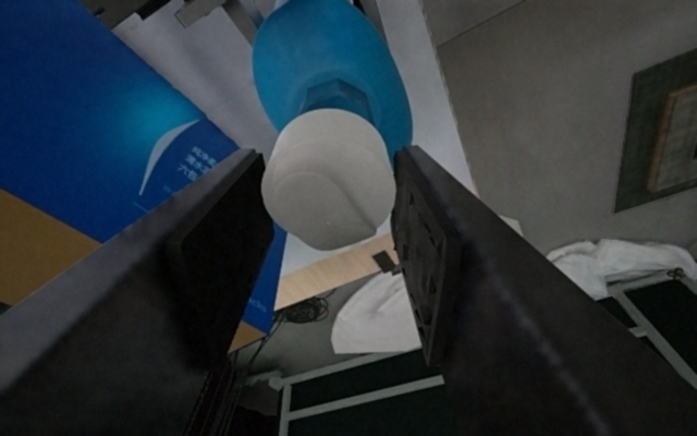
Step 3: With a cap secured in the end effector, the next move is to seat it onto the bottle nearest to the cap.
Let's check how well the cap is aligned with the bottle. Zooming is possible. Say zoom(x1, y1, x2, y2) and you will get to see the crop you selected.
zoom(200, 30, 450, 280)
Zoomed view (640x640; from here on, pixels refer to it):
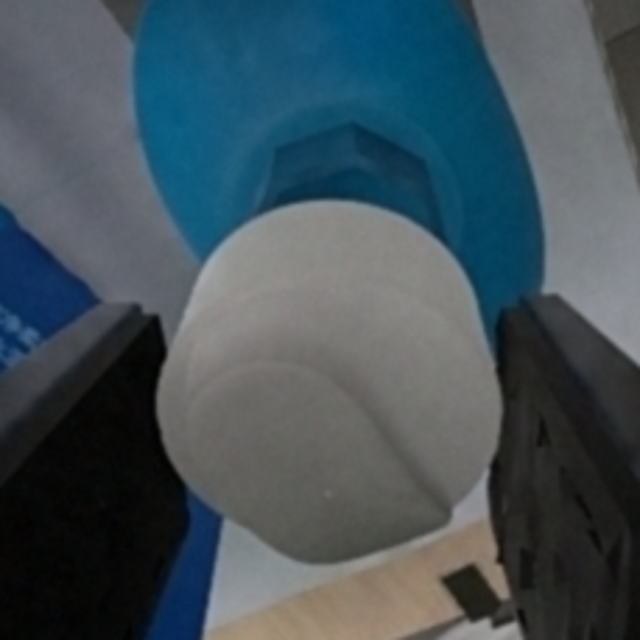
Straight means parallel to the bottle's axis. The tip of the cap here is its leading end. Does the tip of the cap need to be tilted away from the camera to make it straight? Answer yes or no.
yes
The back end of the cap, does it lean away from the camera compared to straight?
Yes
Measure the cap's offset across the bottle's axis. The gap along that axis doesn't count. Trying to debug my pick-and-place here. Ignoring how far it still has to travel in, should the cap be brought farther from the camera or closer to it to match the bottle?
Closer
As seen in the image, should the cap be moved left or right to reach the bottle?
Right
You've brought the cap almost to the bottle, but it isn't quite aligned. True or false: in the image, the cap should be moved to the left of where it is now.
False
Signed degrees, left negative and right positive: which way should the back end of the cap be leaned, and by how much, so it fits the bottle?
+2°
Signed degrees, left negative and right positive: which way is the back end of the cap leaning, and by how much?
-2°
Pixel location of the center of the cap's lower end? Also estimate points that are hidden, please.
(335, 342)
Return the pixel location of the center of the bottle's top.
(347, 265)
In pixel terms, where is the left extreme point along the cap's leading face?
(190, 342)
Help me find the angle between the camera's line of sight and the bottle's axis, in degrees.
24°
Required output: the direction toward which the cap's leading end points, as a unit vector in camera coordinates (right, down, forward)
[-0.01, -0.67, 0.75]
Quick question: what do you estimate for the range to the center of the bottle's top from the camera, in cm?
10.1 cm
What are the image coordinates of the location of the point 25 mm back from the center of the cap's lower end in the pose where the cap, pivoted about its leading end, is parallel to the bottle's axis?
(337, 490)
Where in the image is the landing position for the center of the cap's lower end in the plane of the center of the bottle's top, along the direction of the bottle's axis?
(334, 280)
